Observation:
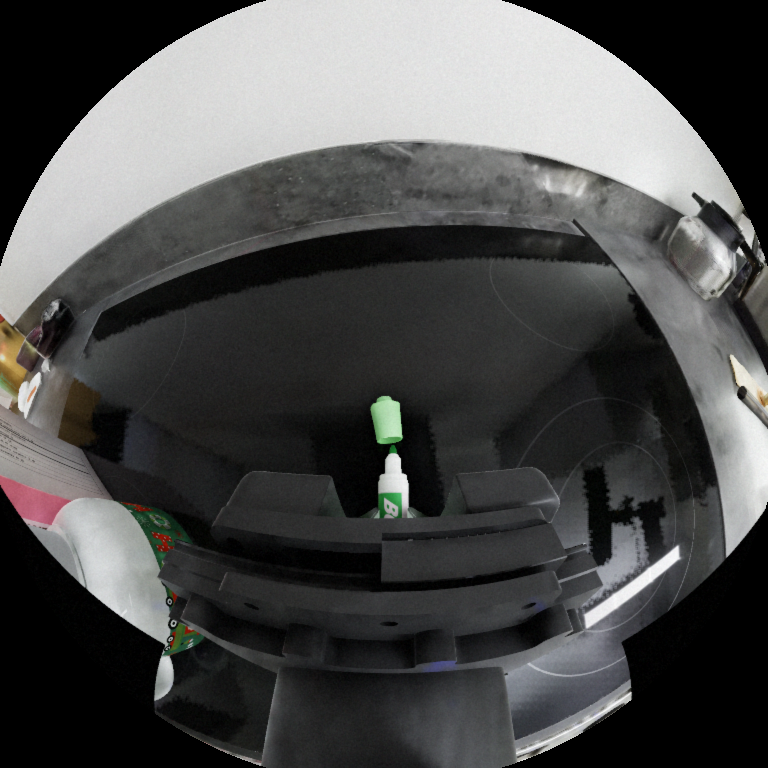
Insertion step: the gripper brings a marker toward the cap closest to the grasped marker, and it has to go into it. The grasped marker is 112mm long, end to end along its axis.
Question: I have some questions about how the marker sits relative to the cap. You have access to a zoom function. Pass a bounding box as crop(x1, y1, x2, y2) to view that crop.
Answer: crop(340, 400, 440, 500)
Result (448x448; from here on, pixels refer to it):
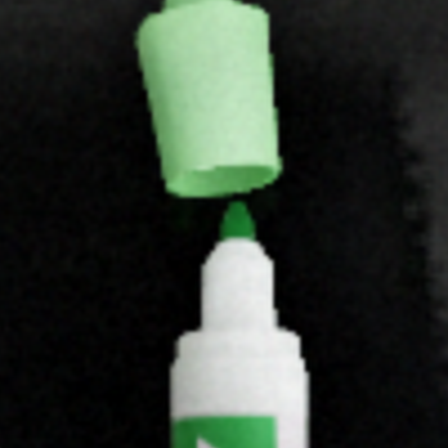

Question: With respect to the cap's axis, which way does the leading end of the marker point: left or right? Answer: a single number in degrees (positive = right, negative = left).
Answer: 7

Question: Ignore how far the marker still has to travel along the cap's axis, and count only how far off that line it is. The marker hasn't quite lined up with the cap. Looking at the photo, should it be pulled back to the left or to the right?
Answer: It should be pulled back to the left.

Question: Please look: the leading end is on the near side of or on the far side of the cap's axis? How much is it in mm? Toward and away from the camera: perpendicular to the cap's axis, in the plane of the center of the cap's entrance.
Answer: Unclear from this view: somewhere between 6.0 mm to the near side and 4.0 mm to the far side. A closer look or another angle would help.
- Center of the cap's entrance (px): [223, 180]
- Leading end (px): [237, 202]
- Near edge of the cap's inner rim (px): [220, 166]
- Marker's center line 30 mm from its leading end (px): [239, 419]
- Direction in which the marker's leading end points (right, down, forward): [0.00, -0.87, 0.49]
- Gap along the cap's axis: 2.9 mm
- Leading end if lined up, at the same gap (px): [226, 200]
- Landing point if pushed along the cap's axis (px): [234, 182]
